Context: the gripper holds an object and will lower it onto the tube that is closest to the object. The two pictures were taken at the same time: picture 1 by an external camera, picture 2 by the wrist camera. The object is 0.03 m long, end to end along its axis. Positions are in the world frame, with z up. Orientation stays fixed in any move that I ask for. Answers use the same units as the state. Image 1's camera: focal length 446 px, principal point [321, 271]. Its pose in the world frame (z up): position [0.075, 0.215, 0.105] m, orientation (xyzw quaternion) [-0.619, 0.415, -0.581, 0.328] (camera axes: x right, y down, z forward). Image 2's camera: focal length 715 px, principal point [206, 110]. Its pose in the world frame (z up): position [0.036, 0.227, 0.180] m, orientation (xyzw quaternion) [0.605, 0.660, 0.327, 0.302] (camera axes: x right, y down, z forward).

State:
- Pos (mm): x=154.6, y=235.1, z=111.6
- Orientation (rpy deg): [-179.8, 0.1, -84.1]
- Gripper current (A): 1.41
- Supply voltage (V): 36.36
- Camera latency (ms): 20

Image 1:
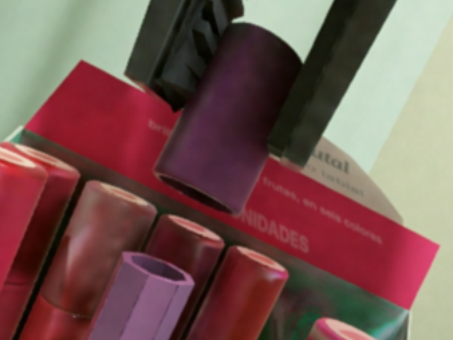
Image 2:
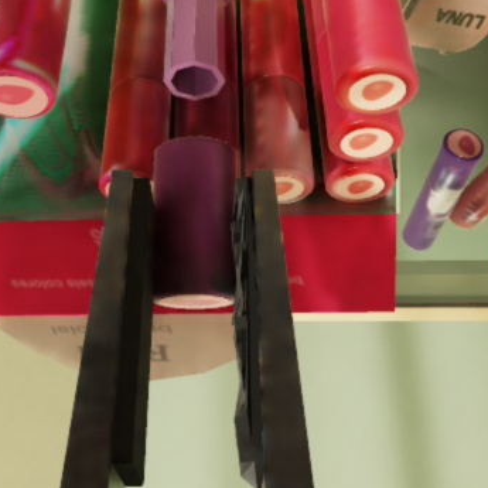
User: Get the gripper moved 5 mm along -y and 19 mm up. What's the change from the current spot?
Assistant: x=0.0, y=-5.0, z=19.0
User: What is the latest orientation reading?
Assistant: [-179.8, 0.1, -84.1]
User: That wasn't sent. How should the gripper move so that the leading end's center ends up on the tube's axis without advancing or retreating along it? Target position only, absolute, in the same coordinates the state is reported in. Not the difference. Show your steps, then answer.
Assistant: Now at x=154.6, y=235.1, z=111.6
Move by x=-6.3, y=-0.9, z=0.0
x: 154.6 - 6.3 = 148.3
y: 235.1 - 0.9 = 234.2
z: 111.6 + 0.0 = 111.6
So: x=148.3, y=234.2, z=111.6
